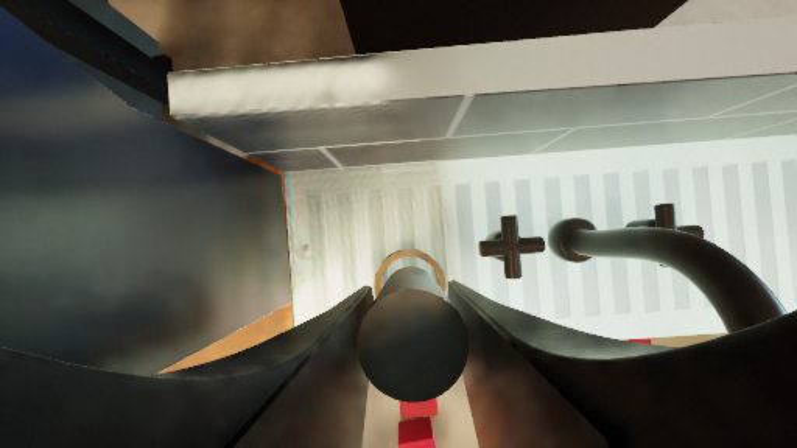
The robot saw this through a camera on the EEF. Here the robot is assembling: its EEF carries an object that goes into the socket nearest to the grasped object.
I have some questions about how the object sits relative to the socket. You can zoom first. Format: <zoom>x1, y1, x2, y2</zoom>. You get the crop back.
<zoom>300, 240, 480, 420</zoom>
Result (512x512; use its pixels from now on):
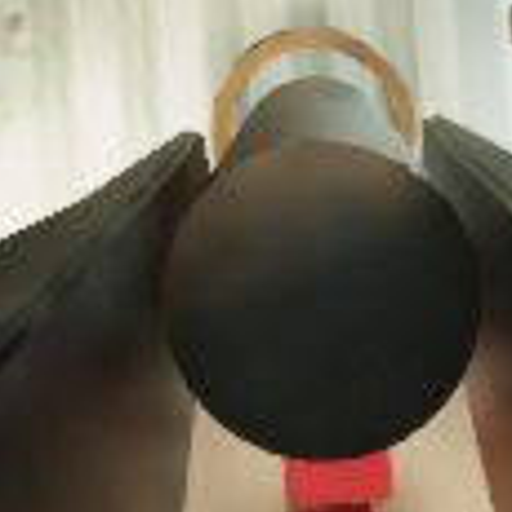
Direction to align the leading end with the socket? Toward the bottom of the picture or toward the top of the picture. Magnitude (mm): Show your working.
Leading end at (316, 154), socket at (313, 132)
Gap along the axis ≈ 9.1 mm
Pushed straight in, it lands at (314, 144)
Its miss has a component of 12.7 px toward the bottom of the picture
Scale that way ≈ 5.08 px/mm
Offset = 12.7 / 5.08 = 2.5 mm
=> Up, 2.5 mm
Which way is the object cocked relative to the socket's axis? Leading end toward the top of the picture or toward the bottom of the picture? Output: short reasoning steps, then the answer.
Leading end at (316, 154)
50 mm back along its center line: (317, 210)
If it were straight, that would be at (329, 229)
The difference has a component of 19.0 px toward the top of the picture
At about 7.55 px/mm, that's 19.0 / 7.55 = 2.5 mm
Its rear end leans asin(2.5 / 50) = 3° that way, so its leading end points toward the bottom of the picture
=> Down
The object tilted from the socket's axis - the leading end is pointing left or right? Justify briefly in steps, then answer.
Leading end at (316, 154)
50 mm back along its center line: (317, 210)
If it were straight, that would be at (329, 229)
The difference has a component of 11.6 px left
At about 7.59 px/mm, that's 11.6 / 7.59 = 1.5 mm
Its rear end leans asin(1.5 / 50) = 2° that way, so its leading end points right
=> Right
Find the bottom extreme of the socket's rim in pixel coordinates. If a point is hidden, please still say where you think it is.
(313, 215)
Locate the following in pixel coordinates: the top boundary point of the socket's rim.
(313, 48)
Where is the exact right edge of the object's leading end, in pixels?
(394, 154)
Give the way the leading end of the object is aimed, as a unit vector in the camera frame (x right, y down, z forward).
[0.03, 0.07, 1.00]
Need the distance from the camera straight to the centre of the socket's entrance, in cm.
18.4 cm
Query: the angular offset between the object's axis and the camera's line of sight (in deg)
8°
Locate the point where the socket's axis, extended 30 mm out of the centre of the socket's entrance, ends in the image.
(319, 164)
